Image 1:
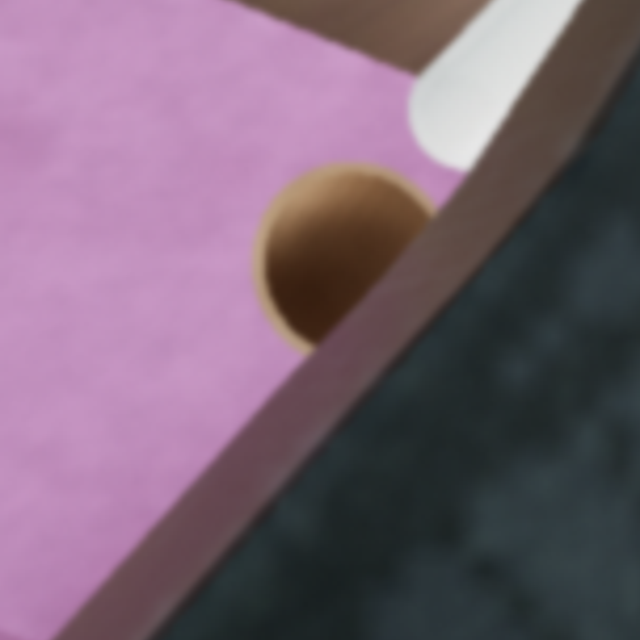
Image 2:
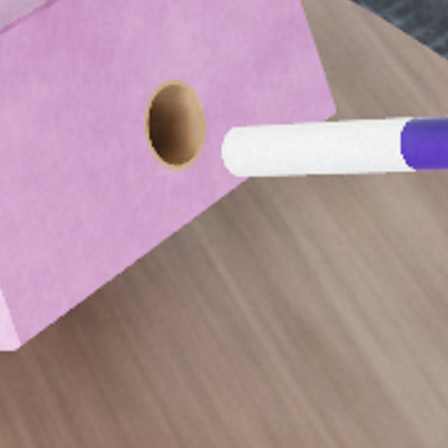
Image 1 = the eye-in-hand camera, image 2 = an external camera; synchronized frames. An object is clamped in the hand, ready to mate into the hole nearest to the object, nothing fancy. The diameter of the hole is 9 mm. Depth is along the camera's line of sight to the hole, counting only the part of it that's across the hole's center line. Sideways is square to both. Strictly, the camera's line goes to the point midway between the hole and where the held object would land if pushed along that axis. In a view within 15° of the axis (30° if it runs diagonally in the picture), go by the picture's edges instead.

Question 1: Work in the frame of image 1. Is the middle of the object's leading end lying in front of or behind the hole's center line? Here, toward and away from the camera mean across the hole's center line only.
Behind
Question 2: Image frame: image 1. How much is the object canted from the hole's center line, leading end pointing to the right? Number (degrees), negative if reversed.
-5.1
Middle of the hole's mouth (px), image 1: (356, 262)
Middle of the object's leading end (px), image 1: (460, 113)
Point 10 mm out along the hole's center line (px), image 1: (437, 155)
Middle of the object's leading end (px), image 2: (240, 151)
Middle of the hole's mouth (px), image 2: (175, 125)
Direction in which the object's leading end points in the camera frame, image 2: [-0.65, 0.12, 0.75]
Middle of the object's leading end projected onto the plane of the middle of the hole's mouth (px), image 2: (180, 154)
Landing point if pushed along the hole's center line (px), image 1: (390, 206)
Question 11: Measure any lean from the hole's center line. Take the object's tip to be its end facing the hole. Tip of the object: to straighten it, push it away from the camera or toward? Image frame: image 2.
Toward
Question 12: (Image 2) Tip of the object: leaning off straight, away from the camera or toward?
Away
